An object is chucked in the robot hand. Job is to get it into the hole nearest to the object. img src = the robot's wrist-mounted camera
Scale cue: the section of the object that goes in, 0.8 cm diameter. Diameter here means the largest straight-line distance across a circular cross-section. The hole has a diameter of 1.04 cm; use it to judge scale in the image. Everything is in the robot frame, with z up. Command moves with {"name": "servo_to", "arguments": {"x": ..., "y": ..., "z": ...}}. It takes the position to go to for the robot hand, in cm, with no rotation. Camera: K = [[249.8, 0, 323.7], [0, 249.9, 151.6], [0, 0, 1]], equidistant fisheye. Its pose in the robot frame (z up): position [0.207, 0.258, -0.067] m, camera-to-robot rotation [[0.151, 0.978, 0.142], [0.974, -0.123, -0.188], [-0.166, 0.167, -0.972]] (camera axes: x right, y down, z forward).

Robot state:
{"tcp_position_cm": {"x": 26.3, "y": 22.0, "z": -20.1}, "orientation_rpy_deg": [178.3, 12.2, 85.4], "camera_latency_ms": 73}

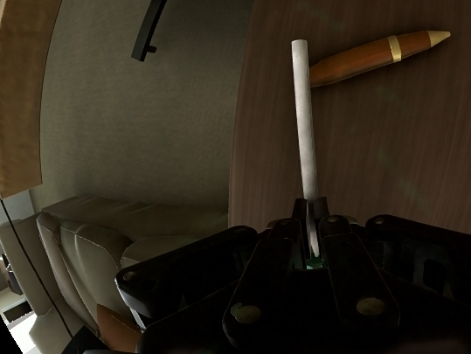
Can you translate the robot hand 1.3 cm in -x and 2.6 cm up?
{"name": "servo_to", "arguments": {"x": 25.0, "y": 22.0, "z": -17.5}}

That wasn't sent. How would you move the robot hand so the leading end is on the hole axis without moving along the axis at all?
{"name": "servo_to", "arguments": {"x": 26.3, "y": 22.0, "z": -19.9}}
